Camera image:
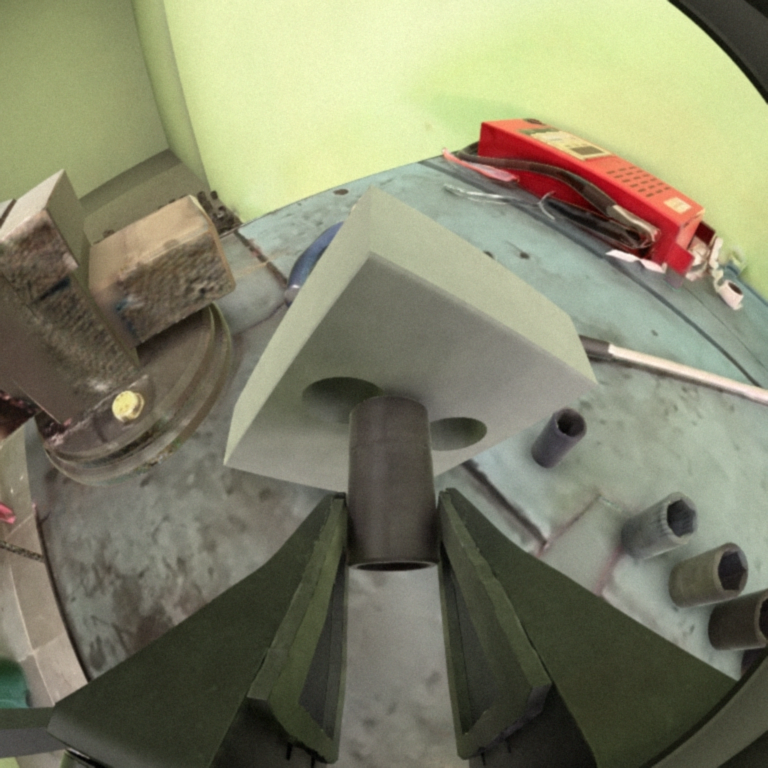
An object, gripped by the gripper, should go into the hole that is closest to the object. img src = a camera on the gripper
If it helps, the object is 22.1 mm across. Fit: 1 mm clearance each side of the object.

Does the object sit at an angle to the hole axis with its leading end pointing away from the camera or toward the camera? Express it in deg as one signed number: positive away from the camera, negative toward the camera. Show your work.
If it were straight, the object would be seen about 60° from end-on
It's seen about 60° from end-on
Its back end leans 60 - 60 = 0°
Final answer: 0

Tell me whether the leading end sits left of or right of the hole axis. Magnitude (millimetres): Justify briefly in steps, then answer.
Leading end at (389, 414), hole at (344, 402)
Gap along the axis ≈ 1.2 mm
Pushed straight in, it lands at (388, 410)
Its miss has a component of 44.7 px right
Scale that way ≈ 3.58 px/mm
Offset = 44.7 / 3.58 = 12.5 mm
Final answer: right, 12.5 mm

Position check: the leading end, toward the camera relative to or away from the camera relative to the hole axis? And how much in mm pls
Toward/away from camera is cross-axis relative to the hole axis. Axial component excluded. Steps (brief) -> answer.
Leading end at (389, 414), hole at (344, 402)
Gap along the axis ≈ 1.2 mm
Pushed straight in, it lands at (388, 410)
Its miss has a component of 8.0 px away from the camera
Scale that way ≈ 1.87 px/mm
Offset = 8.0 / 1.87 = 4.3 mm
Final answer: away, 4.3 mm

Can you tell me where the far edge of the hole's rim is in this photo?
(346, 423)

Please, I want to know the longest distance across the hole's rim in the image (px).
88 px

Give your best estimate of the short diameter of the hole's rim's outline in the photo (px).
47 px

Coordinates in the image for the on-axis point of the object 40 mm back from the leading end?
(393, 557)

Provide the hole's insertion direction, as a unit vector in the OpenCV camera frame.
[-0.02, -0.82, 0.57]

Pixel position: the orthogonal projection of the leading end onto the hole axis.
(344, 406)

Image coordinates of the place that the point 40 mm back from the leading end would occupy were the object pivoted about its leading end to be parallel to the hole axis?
(393, 557)
